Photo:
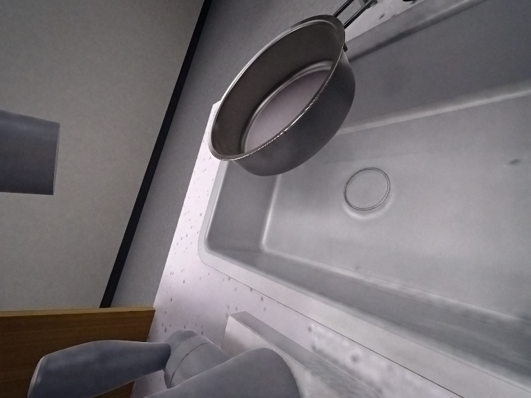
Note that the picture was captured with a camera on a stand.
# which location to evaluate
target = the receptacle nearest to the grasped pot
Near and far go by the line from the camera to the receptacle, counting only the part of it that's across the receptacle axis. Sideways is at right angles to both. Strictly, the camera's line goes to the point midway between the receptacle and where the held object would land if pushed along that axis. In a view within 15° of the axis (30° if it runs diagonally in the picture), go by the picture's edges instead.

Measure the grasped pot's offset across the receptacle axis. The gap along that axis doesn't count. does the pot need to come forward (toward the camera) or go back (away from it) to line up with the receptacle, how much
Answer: forward, 26 mm

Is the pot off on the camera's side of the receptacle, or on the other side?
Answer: the other side

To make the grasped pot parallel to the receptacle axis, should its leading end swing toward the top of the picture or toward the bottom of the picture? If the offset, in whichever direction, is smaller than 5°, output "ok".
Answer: Up
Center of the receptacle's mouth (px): (317, 162)
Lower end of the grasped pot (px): (290, 120)
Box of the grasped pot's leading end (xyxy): [244, 67, 354, 176]
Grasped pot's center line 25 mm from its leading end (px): (266, 93)
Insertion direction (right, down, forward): [0.70, 0.29, 0.65]
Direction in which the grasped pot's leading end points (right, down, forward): [0.63, 0.41, 0.66]
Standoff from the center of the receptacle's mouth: 19 mm
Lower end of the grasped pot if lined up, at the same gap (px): (299, 150)
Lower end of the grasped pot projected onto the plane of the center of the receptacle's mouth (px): (306, 134)
